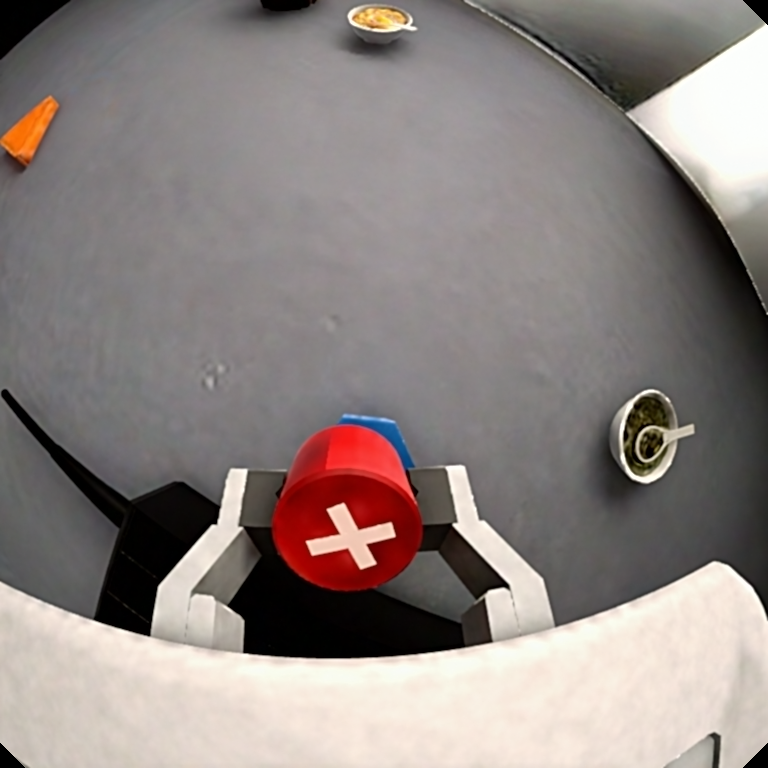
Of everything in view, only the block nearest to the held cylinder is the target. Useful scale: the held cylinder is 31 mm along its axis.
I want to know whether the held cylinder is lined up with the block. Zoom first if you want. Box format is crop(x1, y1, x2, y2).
crop(210, 370, 470, 630)
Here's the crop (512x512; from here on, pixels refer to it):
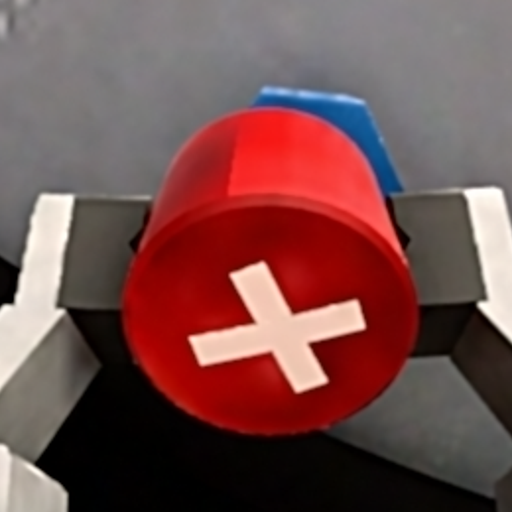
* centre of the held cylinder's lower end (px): (270, 211)
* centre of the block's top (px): (304, 187)
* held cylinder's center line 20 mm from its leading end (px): (270, 280)
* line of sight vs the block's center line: 10°

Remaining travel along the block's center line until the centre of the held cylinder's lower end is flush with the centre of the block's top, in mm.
Unclear when looking along the axis: about 5 to 17 mm. A look from the side would help.
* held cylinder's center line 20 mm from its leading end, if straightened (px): (268, 245)
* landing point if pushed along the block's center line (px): (271, 196)

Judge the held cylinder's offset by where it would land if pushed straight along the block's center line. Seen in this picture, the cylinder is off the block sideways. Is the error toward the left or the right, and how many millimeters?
Toward the left, 5.2 mm

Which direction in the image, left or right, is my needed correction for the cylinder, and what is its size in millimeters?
Right, 5.2 mm

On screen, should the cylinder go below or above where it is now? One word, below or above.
above

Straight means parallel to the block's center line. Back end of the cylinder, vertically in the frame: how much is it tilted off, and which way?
13°, down
